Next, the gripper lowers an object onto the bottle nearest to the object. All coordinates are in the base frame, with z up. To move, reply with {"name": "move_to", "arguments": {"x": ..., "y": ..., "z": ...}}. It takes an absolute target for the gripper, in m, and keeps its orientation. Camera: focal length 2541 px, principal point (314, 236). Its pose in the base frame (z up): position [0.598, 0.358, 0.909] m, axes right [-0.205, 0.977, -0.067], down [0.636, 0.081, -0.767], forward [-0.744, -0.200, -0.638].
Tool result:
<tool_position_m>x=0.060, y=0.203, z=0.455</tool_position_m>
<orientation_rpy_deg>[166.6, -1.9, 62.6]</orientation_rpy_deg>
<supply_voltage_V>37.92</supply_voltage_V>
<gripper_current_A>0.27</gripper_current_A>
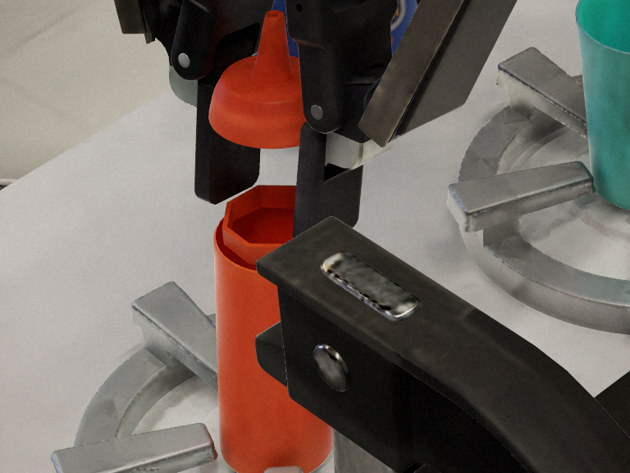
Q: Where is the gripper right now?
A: x=0.060, y=0.203, z=0.455
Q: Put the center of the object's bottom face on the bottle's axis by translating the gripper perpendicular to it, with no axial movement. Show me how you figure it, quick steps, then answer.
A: Now at x=0.060, y=0.203, z=0.455
Move by x=0.006, y=-0.001, z=0.000
x: 0.060 + 0.006 = 0.066
y: 0.203 - 0.001 = 0.202
z: 0.455 + 0.000 = 0.455
Answer: {"name": "move_to", "arguments": {"x": 0.066, "y": 0.202, "z": 0.455}}
